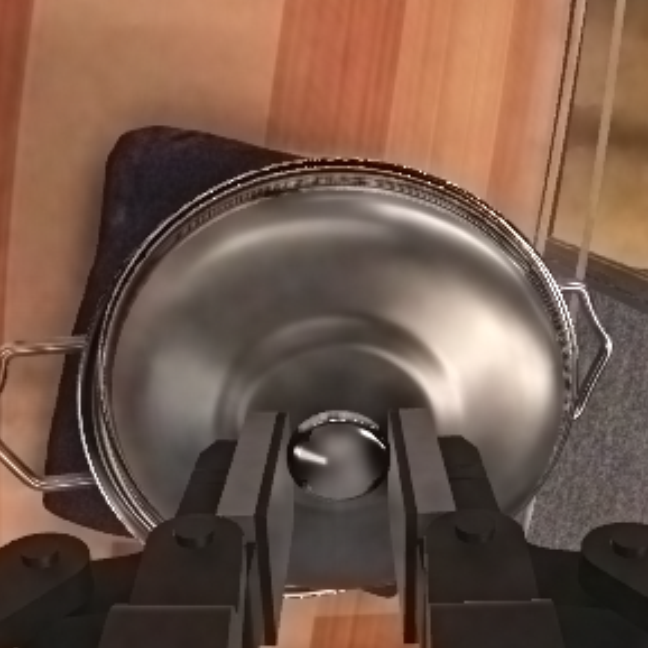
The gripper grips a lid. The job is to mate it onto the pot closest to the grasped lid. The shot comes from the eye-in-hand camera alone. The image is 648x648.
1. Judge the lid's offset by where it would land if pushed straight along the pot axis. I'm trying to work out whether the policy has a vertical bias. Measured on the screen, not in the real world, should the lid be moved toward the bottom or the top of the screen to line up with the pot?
Bottom
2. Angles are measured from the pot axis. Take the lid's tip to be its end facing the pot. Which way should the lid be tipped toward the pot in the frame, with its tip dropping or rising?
dropping
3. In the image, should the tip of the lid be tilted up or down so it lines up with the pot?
down
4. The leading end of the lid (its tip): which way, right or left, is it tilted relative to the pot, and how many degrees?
Right, 15.1°
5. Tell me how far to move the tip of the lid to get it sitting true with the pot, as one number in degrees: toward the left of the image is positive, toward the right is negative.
15.1°
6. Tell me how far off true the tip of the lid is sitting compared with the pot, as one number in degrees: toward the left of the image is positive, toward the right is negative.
-15.1°
